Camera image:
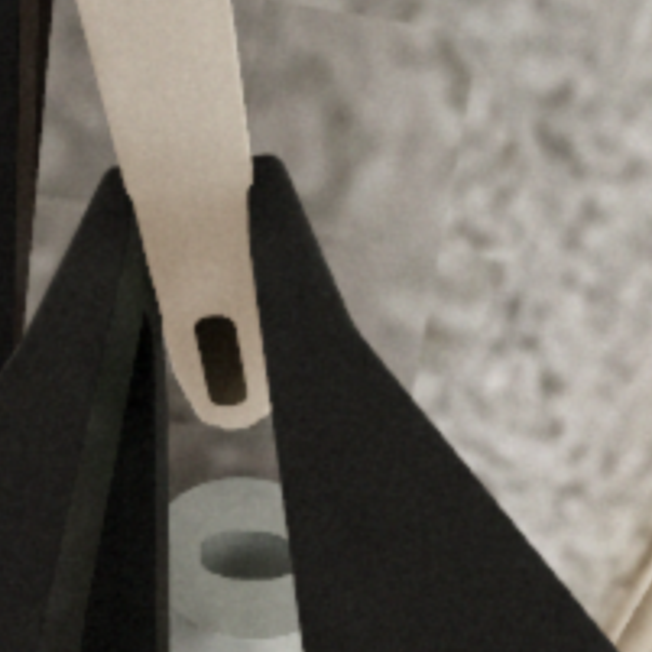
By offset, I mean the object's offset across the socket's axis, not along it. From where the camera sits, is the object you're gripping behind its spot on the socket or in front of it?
Behind
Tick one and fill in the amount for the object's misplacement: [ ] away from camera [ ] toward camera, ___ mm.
Away from camera, 1.8 mm
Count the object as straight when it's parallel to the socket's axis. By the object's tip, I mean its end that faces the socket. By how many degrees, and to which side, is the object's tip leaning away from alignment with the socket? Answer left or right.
10.8 degrees, right
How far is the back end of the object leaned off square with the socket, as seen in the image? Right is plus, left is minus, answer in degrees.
-10.8°
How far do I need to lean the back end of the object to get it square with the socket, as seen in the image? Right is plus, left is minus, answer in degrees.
10.8°
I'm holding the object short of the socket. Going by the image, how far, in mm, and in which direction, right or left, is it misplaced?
4.9 mm, left
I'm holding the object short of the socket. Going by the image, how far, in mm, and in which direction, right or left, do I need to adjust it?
4.9 mm, right
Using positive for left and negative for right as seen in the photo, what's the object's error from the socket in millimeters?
+4.9 mm
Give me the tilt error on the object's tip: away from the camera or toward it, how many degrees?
Away from the camera, 10.9°
